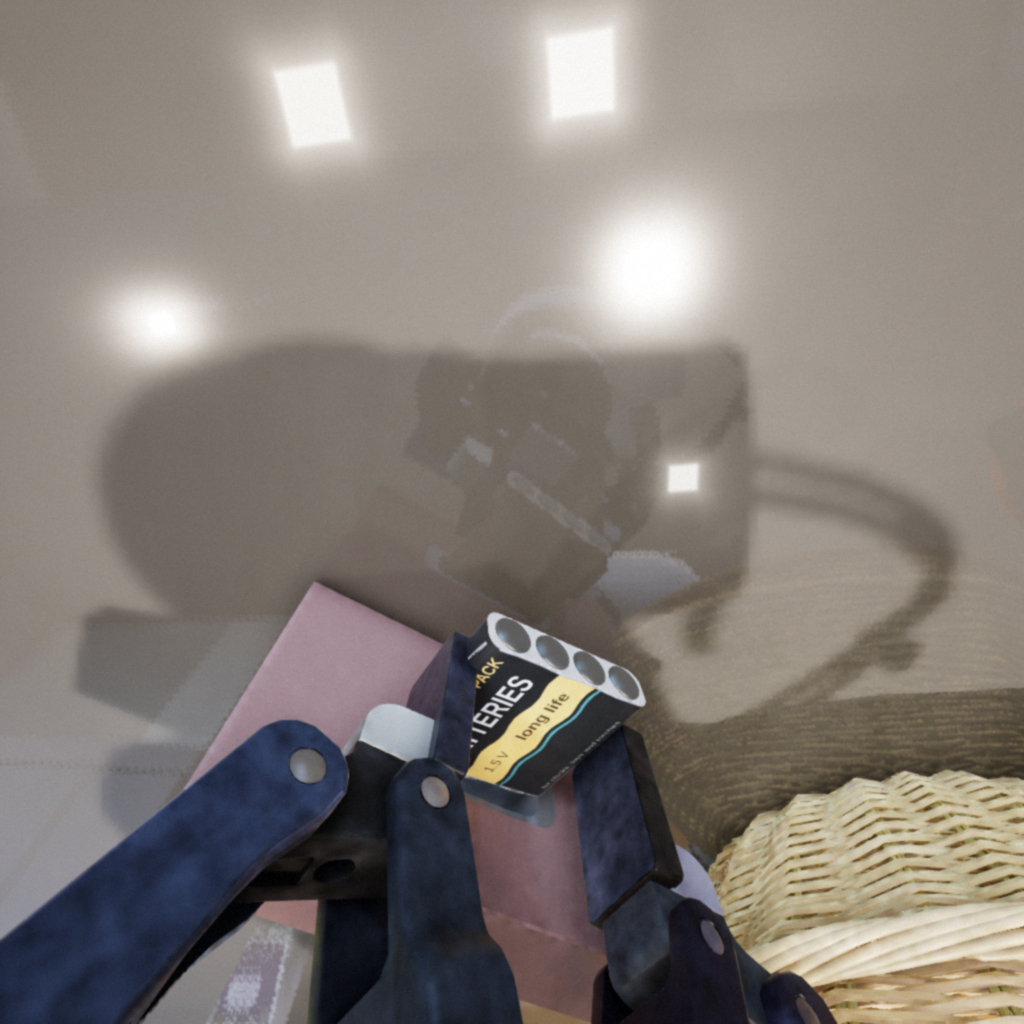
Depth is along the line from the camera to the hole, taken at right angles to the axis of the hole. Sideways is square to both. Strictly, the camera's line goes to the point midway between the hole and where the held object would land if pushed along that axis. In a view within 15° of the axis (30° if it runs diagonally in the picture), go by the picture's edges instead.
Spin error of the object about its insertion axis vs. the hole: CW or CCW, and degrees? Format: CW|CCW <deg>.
CCW 8
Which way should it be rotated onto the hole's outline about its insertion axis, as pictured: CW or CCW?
CW
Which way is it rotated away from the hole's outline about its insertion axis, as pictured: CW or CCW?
CCW
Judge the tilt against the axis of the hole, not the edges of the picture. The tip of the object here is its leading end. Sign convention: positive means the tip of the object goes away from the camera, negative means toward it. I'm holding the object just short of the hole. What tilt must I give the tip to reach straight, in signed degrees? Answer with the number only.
2
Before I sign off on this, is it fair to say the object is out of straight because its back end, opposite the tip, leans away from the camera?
Yes
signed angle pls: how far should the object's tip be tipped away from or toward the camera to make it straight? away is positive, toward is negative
+2°
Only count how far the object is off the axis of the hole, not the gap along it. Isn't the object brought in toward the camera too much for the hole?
No
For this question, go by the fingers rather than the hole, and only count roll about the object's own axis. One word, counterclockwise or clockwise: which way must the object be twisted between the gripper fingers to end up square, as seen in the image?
clockwise
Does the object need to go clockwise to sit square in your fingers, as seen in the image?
Yes
